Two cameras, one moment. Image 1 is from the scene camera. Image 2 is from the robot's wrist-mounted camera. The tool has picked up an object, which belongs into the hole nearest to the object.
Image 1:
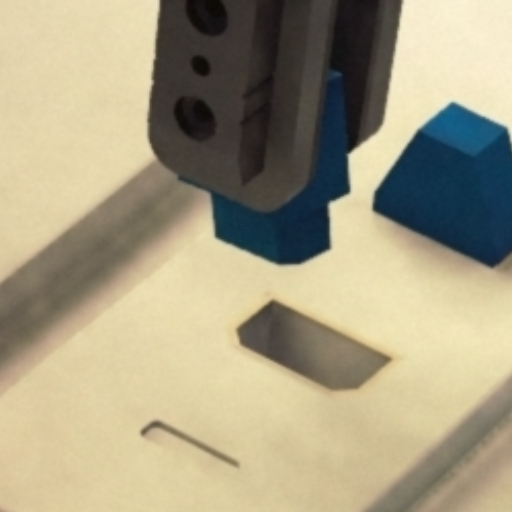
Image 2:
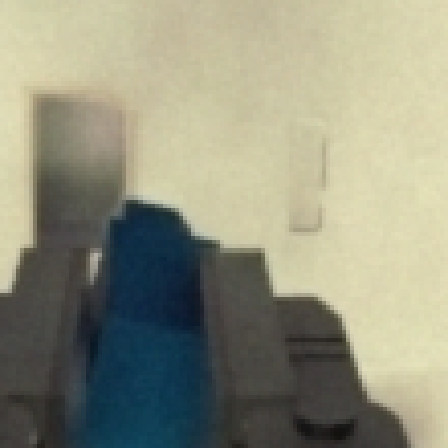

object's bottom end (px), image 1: [268, 241]
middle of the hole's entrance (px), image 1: [310, 347]
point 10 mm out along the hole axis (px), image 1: [317, 291]
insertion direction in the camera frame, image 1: [-0.12, 0.75, 0.65]
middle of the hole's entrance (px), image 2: [79, 173]
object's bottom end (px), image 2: [142, 266]
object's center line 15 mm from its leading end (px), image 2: [141, 346]
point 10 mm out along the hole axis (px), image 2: [82, 197]
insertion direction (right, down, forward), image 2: [-0.06, -0.23, 0.97]
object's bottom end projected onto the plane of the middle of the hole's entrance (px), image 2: [132, 210]
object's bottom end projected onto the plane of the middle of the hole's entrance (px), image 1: [254, 356]

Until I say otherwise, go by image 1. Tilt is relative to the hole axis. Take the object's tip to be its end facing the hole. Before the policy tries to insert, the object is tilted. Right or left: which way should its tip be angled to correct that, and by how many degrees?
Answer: Left, 10 degrees

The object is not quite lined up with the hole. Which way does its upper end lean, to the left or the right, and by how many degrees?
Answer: To the left, 10°

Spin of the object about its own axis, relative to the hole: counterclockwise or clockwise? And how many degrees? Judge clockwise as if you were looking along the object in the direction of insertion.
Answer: 13 deg clockwise

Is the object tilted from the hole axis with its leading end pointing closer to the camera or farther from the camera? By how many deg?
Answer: 10 deg closer

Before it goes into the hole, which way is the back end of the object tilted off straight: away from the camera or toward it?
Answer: The back end is tilted 10° away from the camera.

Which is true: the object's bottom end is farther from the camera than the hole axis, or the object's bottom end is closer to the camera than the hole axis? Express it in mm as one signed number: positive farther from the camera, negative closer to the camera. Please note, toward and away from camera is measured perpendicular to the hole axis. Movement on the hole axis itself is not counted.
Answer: -3

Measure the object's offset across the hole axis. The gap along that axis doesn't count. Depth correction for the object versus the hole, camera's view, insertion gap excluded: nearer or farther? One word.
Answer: farther

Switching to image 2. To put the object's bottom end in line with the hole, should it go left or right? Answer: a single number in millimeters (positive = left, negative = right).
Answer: 6

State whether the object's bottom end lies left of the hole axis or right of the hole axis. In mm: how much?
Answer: 6 mm right
